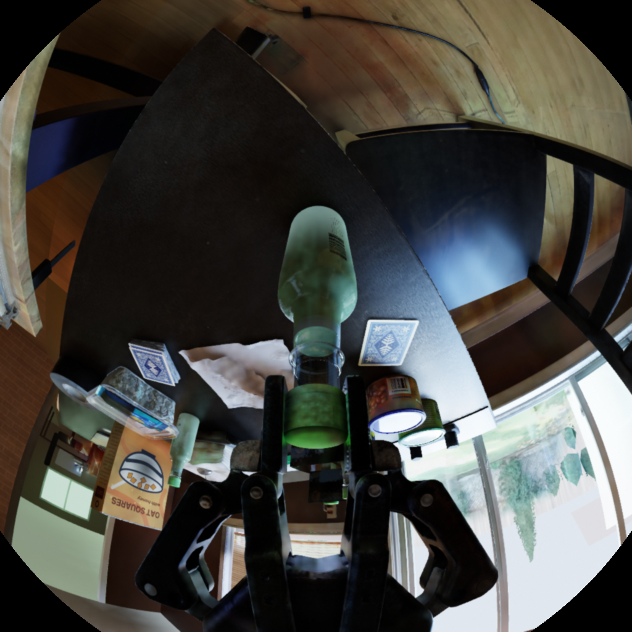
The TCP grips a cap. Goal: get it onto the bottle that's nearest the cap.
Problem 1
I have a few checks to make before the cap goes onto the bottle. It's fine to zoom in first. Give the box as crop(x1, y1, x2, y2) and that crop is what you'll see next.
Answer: crop(250, 340, 350, 440)
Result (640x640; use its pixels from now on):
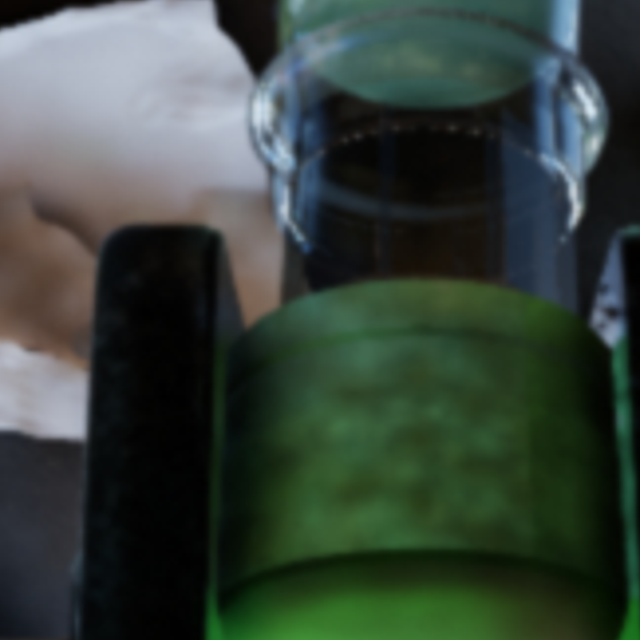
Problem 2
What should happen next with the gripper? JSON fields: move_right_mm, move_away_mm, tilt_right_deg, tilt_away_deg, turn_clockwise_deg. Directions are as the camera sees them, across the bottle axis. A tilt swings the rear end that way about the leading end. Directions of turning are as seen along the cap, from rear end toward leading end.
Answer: {"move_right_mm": 0.2, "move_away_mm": 0.0, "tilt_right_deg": -1, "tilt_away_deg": 0, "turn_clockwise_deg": 0}
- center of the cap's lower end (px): [420, 380]
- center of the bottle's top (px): [423, 351]
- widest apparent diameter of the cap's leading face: 398 px
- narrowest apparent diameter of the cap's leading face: 189 px
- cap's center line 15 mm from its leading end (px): [420, 593]
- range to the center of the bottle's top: 11.2 cm
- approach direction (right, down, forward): [0.01, -0.68, 0.73]
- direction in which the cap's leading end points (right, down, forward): [0.00, -0.68, 0.73]
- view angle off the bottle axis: 60°
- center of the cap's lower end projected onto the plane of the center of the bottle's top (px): [420, 351]
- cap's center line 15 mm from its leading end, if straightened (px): [416, 593]
